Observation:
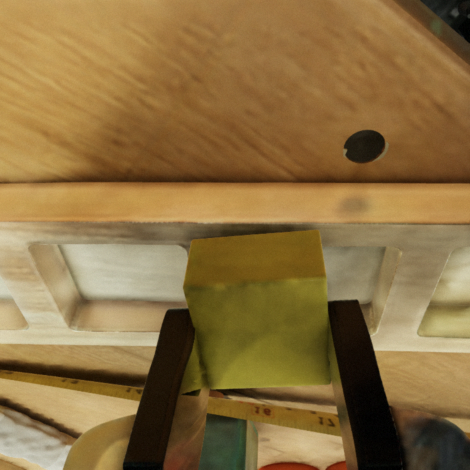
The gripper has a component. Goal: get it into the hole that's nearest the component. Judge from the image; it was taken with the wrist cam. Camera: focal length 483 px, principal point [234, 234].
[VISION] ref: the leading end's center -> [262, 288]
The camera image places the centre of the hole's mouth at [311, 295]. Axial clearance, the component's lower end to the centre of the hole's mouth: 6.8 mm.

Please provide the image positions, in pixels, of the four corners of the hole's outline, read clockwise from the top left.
[232, 245], [402, 245], [376, 336], [239, 334]

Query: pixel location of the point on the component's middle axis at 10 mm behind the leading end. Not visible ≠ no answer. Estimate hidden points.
[261, 319]

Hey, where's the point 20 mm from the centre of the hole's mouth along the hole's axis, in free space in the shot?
[316, 364]

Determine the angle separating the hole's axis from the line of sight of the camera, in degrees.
53

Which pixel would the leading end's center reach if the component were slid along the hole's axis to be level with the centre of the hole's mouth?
[262, 266]

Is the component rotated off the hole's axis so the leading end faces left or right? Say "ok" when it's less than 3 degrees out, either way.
ok

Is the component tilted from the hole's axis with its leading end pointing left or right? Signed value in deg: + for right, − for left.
-1

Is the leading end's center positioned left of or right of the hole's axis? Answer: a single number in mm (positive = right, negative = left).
-12.0

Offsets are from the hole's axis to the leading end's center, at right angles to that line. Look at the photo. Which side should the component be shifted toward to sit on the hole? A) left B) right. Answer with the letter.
B

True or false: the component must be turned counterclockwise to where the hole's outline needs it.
False

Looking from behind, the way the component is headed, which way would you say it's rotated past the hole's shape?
Counterclockwise.

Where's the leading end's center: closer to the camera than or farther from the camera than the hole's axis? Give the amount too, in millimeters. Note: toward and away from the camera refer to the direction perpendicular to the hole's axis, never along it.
12.0 mm closer

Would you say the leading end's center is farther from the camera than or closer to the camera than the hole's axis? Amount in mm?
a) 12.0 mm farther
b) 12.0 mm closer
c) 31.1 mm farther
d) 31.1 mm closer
b

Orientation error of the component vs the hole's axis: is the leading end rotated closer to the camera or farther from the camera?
farther

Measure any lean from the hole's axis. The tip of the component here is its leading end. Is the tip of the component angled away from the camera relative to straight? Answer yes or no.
yes

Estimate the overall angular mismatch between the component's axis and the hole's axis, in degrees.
10
